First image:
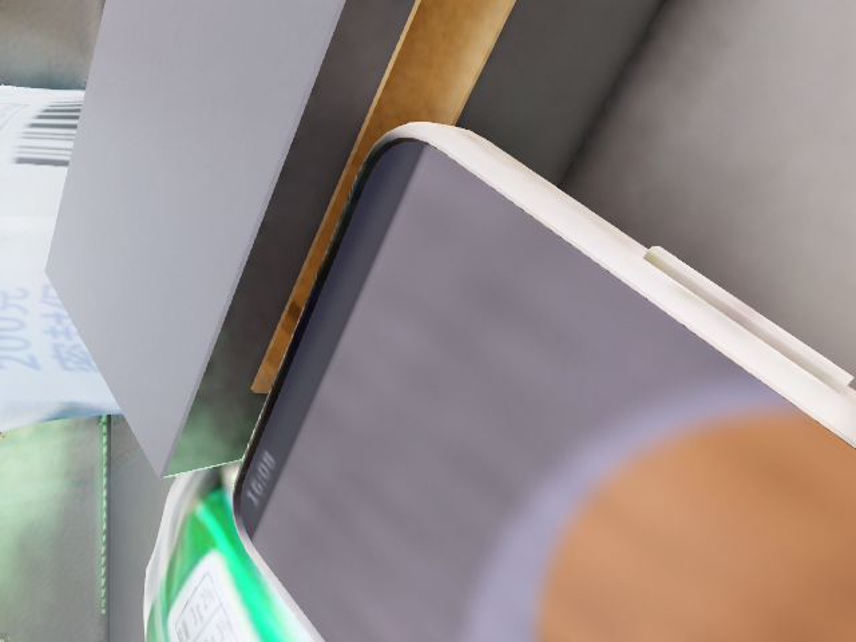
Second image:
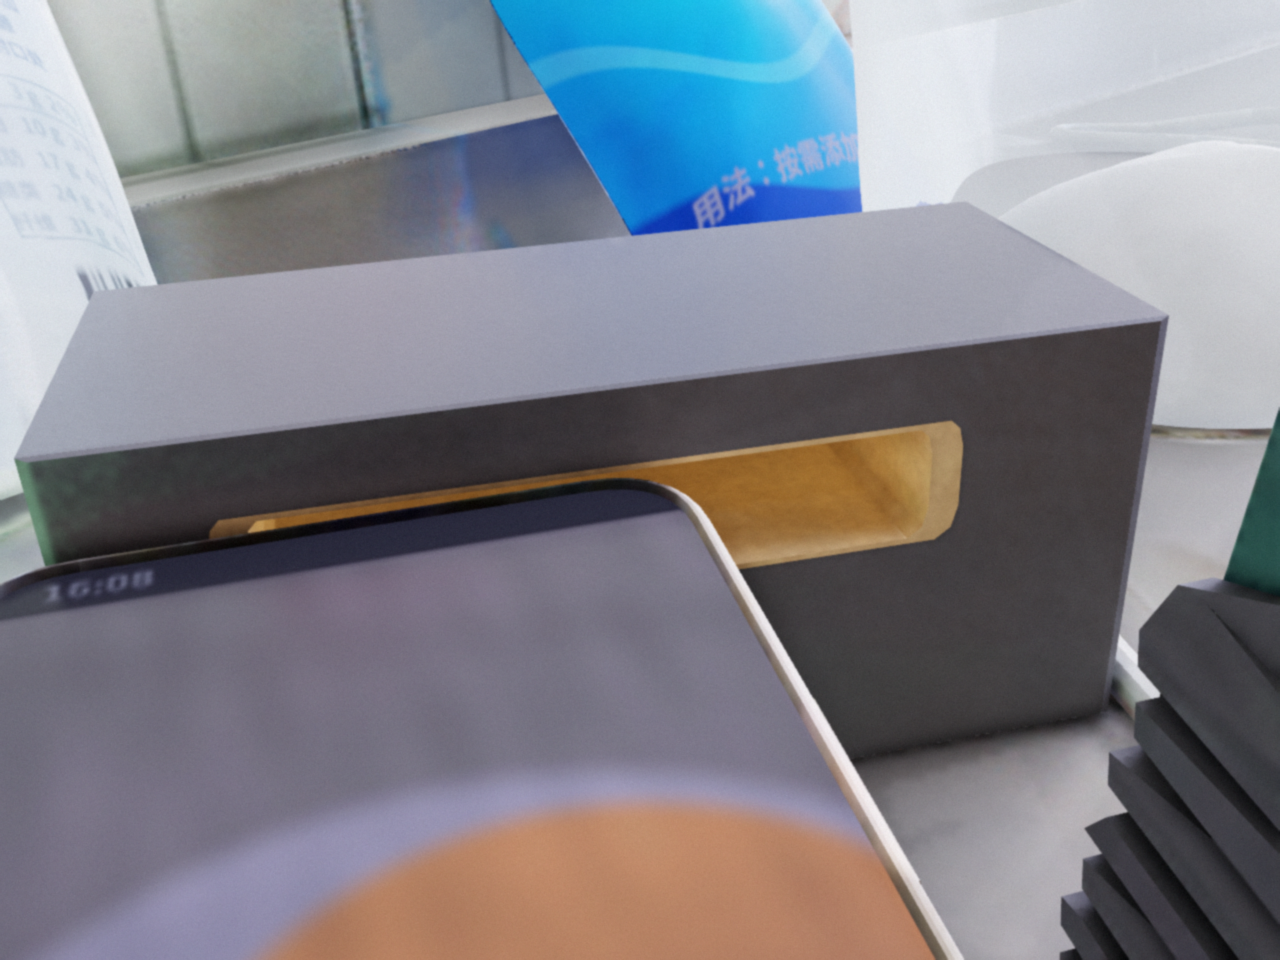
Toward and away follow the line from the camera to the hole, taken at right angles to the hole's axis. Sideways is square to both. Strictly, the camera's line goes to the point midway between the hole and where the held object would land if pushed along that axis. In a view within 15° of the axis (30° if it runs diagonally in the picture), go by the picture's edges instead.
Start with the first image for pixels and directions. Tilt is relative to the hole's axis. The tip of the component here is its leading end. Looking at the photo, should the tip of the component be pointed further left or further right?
It should be pointed further right.
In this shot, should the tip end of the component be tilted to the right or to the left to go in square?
It should be tilted to the right.
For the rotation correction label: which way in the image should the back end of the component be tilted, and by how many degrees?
Left, 5°
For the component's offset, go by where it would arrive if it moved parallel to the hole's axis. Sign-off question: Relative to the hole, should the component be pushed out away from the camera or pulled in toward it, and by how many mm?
In toward the camera, 13 mm
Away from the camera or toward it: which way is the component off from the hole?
away
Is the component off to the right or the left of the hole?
It's off to the left.
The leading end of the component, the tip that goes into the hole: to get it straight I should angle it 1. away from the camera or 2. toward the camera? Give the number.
1
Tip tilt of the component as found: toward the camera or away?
As found, the tip is tilted 3° toward the camera.
